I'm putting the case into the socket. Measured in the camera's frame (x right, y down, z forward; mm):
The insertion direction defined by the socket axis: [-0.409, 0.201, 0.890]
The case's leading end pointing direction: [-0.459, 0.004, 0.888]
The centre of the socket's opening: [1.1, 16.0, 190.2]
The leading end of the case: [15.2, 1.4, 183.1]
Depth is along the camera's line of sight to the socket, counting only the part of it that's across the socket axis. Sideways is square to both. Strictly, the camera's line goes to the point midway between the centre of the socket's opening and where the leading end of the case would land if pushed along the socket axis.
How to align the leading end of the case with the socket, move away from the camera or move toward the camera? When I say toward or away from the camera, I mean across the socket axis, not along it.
toward
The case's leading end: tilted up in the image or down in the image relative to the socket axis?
up
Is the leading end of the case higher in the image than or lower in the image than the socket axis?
higher
